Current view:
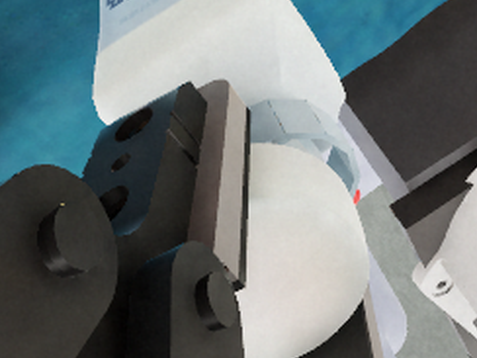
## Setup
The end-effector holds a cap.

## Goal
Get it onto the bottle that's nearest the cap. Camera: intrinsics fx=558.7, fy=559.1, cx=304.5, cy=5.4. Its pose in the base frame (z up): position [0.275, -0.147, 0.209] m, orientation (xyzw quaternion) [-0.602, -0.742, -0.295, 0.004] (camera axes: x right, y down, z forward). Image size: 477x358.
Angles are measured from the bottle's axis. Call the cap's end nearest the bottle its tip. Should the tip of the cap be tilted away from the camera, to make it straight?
No

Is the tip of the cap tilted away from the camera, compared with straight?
Yes

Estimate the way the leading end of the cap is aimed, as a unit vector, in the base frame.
[0.07, 0.19, -0.98]

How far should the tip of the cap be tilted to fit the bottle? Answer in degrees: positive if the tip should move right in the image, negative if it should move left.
-7.4°

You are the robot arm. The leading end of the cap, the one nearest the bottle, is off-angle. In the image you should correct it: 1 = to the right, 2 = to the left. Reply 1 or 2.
2

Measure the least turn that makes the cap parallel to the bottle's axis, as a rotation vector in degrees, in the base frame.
[-11, 4, 0]

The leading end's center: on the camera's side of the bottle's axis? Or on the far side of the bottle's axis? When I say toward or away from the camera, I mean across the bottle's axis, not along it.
Camera's side

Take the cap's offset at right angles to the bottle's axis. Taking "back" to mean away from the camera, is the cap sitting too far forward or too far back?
too far forward
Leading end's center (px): (249,225)
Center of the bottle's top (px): (284,198)
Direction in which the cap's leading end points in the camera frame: [-0.20, -0.34, 0.92]
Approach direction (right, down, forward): [-0.36, -0.43, 0.83]
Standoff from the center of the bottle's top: 6.0 mm
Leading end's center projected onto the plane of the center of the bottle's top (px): (240,201)
